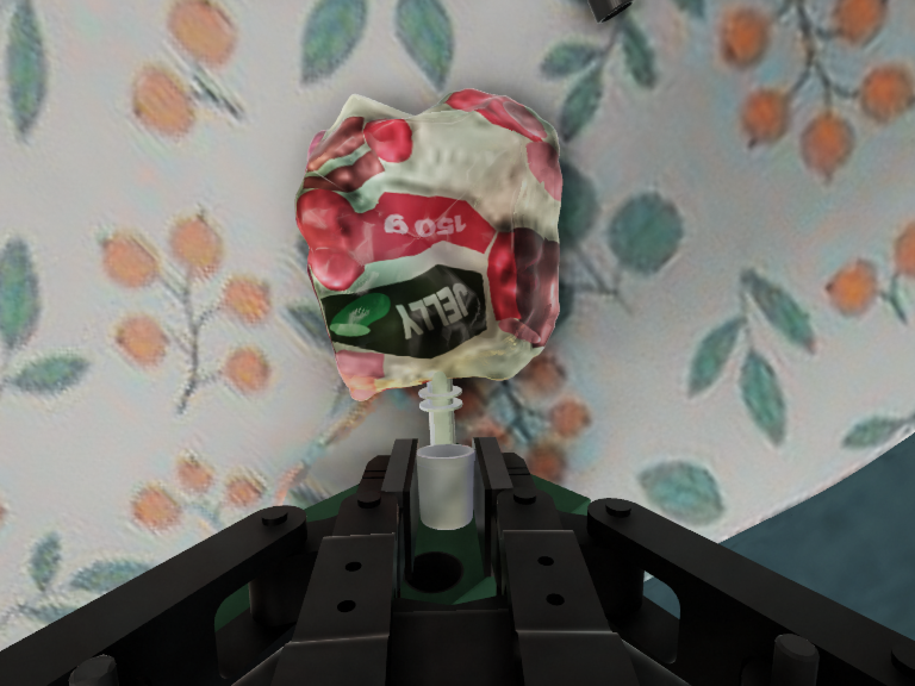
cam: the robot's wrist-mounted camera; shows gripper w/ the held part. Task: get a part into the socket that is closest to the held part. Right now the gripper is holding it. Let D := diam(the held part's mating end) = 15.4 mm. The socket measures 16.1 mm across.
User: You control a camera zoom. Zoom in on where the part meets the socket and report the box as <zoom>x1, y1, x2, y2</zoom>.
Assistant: <zoom>340, 440, 540, 640</zoom>
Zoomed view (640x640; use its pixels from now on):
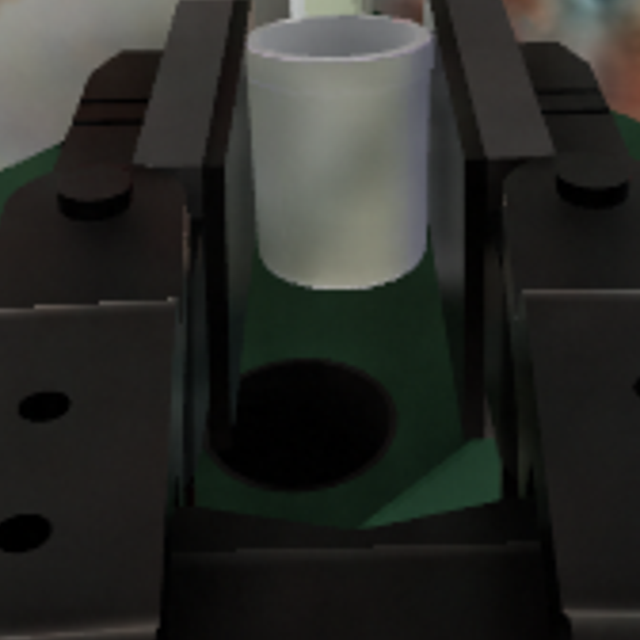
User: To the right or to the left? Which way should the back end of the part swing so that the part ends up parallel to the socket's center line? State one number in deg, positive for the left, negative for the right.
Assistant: 1
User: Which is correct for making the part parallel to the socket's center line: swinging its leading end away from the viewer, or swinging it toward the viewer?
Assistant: away
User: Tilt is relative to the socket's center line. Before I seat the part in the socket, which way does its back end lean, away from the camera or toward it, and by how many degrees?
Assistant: Away from the camera, by 13 degrees.
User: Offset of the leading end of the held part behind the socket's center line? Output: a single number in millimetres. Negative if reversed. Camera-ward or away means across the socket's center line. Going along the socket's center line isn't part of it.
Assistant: 1.6
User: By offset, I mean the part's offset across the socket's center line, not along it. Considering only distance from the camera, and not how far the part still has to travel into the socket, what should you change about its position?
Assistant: Move it closer to the camera
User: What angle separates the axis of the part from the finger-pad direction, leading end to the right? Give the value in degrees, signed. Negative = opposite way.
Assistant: 1
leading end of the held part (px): (343, 263)
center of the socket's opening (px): (299, 421)
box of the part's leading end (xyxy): [259, 232, 425, 296]
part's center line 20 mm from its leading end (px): (337, 36)
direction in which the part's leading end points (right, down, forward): [0.02, 1.00, 0.04]
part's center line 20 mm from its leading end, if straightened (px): (336, 55)
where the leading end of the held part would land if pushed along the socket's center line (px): (347, 406)
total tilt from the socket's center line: 13°
